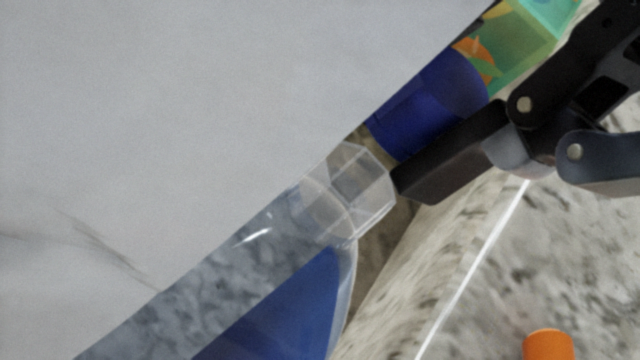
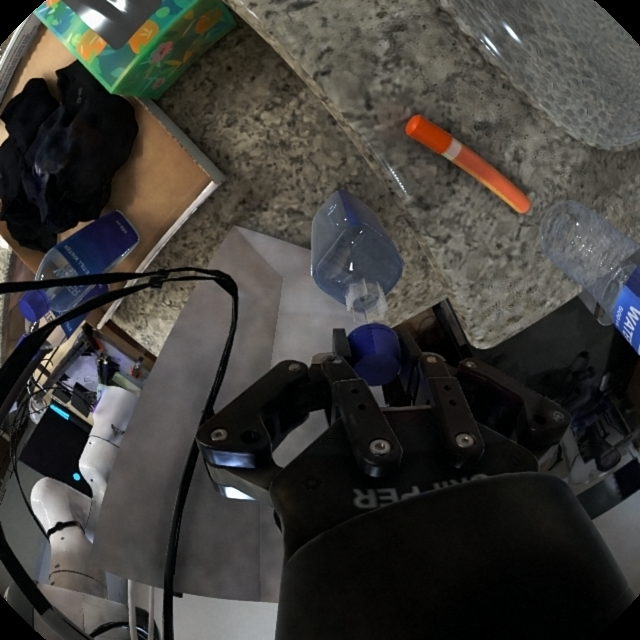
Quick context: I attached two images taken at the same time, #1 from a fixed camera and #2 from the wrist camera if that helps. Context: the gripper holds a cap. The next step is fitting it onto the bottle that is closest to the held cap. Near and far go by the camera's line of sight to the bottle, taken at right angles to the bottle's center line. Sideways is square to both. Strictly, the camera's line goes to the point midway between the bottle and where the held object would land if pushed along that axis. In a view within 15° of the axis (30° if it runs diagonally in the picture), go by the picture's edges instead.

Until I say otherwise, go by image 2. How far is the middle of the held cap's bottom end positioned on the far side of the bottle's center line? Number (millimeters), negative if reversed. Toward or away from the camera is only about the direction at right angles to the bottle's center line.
+4.6

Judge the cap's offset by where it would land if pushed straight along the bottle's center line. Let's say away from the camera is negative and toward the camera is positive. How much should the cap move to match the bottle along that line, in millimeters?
+4.6 mm

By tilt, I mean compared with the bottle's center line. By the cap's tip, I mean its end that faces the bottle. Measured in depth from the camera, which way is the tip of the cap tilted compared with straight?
Away from the camera

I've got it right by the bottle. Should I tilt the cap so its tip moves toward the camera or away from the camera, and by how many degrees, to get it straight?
Tip toward the camera, 3°

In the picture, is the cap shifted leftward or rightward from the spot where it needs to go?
It's shifted leftward.

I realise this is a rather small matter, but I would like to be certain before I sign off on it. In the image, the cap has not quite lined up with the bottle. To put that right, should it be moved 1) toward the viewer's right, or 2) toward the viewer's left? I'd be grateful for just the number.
1
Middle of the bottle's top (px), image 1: [359, 178]
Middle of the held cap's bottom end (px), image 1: [401, 124]
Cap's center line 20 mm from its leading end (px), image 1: [449, 83]
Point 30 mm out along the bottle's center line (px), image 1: [424, 121]
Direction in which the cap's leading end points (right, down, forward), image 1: [-0.61, 0.53, 0.59]
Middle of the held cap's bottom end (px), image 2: [371, 344]
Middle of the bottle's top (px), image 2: [368, 309]
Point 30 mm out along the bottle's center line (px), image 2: [375, 341]
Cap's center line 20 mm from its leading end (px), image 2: [376, 369]
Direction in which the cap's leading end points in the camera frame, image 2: [0.01, -0.60, 0.80]
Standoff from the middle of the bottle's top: 26.5 mm
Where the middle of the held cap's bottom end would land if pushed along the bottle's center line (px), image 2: [365, 315]
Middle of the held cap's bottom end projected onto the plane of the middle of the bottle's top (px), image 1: [344, 175]

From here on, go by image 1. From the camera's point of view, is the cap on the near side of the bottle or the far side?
The near side.
